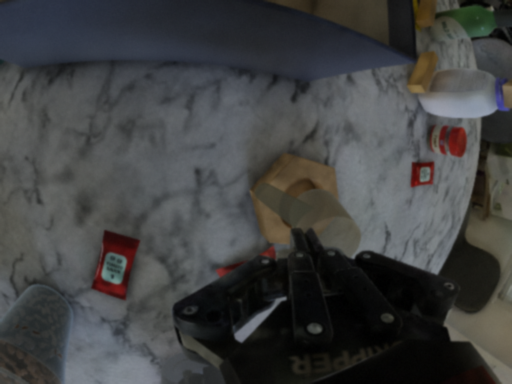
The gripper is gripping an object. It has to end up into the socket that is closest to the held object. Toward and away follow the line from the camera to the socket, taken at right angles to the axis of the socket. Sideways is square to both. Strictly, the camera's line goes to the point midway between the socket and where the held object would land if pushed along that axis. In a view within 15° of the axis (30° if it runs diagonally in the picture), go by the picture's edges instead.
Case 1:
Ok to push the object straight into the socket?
Not yet. Tilt the object's back end 17 degrees toward the top of the picture and 10 degrees further from the camera, pivoting on its leading end. Then guide it straight in.
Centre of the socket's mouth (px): (303, 204)
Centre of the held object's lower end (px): (314, 211)
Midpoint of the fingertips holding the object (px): (300, 240)
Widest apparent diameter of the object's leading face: 50 px
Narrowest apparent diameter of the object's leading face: 42 px
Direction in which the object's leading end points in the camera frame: [-0.05, -0.42, 0.90]
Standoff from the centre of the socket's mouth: 18.3 mm
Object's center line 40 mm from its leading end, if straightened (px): (343, 228)
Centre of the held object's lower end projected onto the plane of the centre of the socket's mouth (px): (303, 204)
